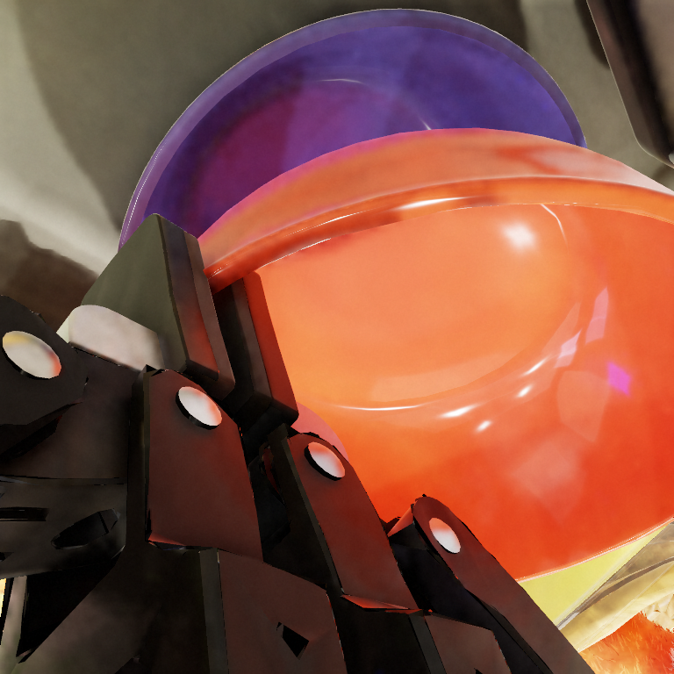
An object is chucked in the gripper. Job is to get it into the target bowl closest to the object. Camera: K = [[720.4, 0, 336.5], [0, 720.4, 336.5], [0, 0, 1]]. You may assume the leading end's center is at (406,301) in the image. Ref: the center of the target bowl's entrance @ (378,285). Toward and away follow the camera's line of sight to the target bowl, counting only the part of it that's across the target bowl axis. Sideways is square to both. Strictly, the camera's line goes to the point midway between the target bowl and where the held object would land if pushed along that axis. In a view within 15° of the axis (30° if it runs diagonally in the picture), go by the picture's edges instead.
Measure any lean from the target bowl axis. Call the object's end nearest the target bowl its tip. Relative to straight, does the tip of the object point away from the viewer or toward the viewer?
toward
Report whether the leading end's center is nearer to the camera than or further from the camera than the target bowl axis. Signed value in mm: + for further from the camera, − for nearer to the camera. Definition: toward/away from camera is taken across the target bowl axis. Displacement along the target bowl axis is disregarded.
-7.6
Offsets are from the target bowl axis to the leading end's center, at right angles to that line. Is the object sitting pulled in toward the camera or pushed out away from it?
Pulled in toward the camera, 7.6 mm.
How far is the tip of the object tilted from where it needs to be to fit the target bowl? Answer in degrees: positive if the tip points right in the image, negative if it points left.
+21°
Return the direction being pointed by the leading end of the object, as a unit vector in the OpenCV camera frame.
[-0.10, -0.75, 0.66]
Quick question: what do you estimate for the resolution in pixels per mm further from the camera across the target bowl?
2.9
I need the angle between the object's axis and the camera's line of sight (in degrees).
47°
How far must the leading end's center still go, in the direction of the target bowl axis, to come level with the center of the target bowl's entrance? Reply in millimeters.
23.3 mm
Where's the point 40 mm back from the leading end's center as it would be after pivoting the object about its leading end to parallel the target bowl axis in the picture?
(488,392)
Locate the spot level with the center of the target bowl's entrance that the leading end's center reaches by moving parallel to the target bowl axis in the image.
(371,261)
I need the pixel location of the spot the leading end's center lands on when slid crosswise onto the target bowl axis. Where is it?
(413,326)
